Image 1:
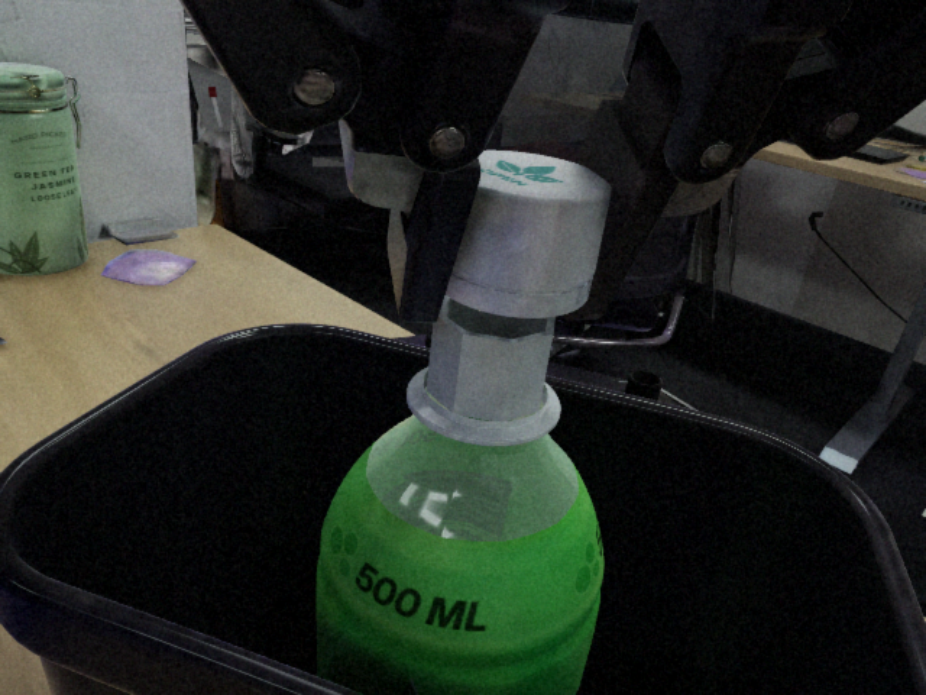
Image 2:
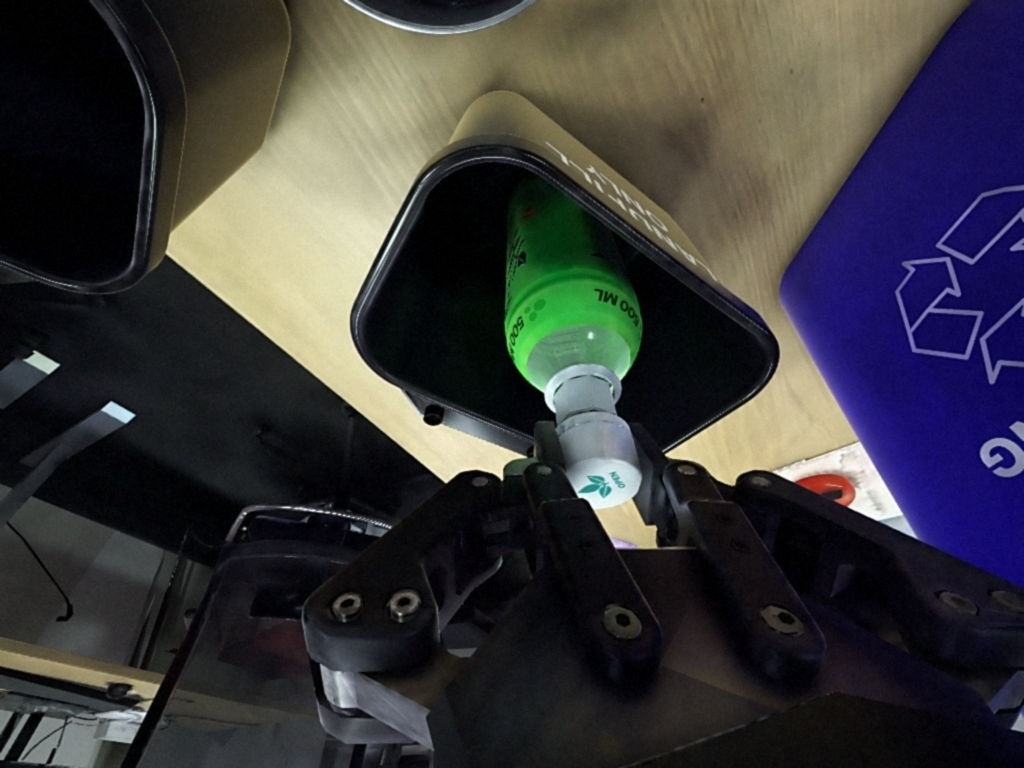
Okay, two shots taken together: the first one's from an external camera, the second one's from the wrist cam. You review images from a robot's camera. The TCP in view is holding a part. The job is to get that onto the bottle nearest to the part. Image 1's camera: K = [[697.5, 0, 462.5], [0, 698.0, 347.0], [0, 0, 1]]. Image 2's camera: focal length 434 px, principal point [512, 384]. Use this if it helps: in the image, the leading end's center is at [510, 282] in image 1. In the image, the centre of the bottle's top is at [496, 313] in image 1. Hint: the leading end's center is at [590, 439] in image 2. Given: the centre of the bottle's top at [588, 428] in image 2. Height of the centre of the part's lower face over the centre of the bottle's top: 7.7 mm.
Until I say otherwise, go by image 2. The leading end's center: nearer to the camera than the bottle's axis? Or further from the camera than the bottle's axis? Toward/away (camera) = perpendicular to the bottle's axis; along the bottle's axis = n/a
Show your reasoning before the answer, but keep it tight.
Image 2: leading end at [590, 439], bottle at [588, 428]
Image 1: leading end at [510, 282], bottle at [496, 313]
Let g be the gap along the axis, d the offset away from image 2's camera, and s the offset to the right in image 2
s ≈ -0.1 mm
In image 2 it looks 4.1 mm out along the axis: 0.77 g + 0.64 d = 4.1
In image 1 it looks 1.7 mm across the axis (right is positive): -0.57 d - 0.82 s = 1.7
Solving: g = 7.7 mm, d = -2.8 mm
Final answer: nearer

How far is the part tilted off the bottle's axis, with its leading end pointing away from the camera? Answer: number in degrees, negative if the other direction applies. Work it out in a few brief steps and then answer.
If it were straight, the part would be seen about 52° from end-on
It's seen about 50° from end-on
Its back end leans 52 - 50 = 2° nearer to the camera, so its leading end points further from the camera
Final answer: +2
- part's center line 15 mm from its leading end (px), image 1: [522, 204]
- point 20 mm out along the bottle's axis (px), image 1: [510, 213]
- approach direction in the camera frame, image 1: [-0.11, 0.88, 0.45]
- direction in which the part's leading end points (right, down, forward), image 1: [-0.11, 0.87, 0.49]
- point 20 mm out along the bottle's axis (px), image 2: [595, 471]
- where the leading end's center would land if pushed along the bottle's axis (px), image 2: [587, 423]
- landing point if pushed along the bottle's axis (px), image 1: [504, 319]

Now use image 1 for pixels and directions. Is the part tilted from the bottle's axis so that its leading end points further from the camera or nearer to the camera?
further
